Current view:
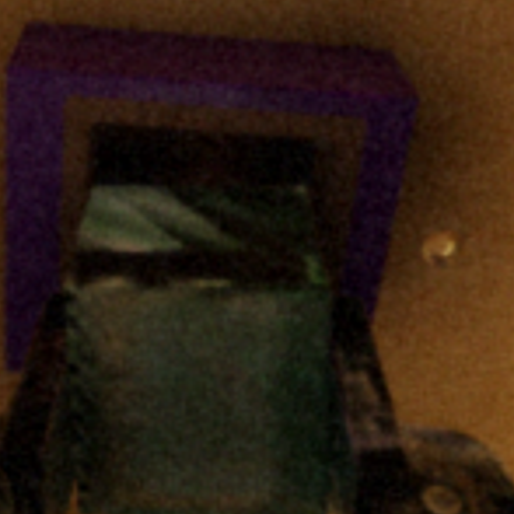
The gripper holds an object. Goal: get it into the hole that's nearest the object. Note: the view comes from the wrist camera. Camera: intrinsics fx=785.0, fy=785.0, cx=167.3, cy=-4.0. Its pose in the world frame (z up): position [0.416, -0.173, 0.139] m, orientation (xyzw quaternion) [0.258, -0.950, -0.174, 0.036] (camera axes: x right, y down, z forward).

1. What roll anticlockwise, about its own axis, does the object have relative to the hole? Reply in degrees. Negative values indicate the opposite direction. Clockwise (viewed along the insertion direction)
+6
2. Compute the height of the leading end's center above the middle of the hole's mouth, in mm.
5.1 mm
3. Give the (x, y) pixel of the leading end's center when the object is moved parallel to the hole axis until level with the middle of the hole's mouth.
(201, 267)
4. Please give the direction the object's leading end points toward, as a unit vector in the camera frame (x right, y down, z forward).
[0.05, -0.23, 0.97]
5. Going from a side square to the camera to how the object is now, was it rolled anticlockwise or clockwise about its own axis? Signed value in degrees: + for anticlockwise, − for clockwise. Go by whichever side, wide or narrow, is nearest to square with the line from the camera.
+1
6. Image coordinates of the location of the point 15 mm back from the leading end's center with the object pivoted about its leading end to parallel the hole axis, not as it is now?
(204, 351)
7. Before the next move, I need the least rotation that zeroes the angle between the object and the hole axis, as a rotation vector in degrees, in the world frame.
[-5, -5, 0]
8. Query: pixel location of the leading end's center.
(202, 286)
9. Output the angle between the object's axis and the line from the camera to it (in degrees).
34°
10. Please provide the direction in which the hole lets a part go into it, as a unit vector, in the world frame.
[0.00, 0.00, -1.00]
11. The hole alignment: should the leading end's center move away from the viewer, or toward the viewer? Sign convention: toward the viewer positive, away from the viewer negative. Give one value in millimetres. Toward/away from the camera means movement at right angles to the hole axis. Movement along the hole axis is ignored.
+5.7
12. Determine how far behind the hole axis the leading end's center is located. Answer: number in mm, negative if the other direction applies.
+5.7
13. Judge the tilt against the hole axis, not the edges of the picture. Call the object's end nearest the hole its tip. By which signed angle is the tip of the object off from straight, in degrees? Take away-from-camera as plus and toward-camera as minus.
+7°
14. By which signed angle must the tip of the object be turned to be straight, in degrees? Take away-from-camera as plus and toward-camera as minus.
-7°
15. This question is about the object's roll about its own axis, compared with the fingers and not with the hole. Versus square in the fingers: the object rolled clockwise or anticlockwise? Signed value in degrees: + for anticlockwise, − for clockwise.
+1
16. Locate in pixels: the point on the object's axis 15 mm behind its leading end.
(201, 342)
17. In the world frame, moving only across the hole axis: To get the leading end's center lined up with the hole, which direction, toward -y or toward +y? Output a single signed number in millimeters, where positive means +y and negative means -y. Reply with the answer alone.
-5.1
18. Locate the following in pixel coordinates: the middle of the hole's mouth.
(204, 242)
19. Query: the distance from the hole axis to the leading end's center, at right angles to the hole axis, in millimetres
5.7 mm
